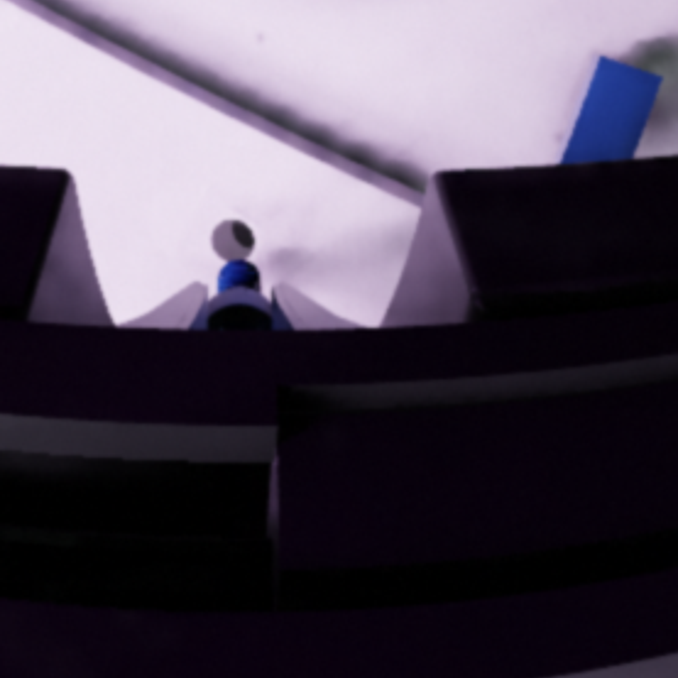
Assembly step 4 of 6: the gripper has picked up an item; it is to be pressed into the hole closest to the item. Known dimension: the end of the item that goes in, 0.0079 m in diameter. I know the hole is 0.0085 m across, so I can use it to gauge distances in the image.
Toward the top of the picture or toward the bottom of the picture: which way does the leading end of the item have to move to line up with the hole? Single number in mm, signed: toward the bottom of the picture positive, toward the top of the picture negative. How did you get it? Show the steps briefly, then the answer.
Leading end at (239,277), hole at (232,240)
Gap along the axis ≈ 8.8 mm
Pushed straight in, it lands at (252,267)
Its miss has a component of 25.7 px toward the bottom of the picture
Scale that way ≈ 4.87 px/mm
Offset = 25.7 / 4.87 = 5.3 mm
Answer: -5.3
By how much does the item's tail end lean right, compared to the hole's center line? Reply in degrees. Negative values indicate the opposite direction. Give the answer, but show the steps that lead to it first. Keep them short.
Leading end at (239,277)
20 mm back along its center line: (239,319)
If it were straight, that would be at (204,304)
The difference has a component of 32.9 px right
At about 5.74 px/mm, that's 32.9 / 5.74 = 5.7 mm
Its tail end leans asin(5.7 / 20) = 17° that way, so its leading end points left
Answer: 17
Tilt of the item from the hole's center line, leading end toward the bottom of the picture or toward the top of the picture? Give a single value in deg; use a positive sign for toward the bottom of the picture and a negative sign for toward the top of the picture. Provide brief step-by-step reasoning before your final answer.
Leading end at (239,277)
20 mm back along its center line: (239,319)
If it were straight, that would be at (204,304)
The difference has a component of 13.9 px toward the bottom of the picture
At about 5.57 px/mm, that's 13.9 / 5.57 = 2.5 mm
Its tail end leans asin(2.5 / 20) = 7° that way, so its leading end points toward the top of the picture
Answer: -7
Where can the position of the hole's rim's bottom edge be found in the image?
(232,262)
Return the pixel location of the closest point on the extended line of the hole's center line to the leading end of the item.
(219,249)
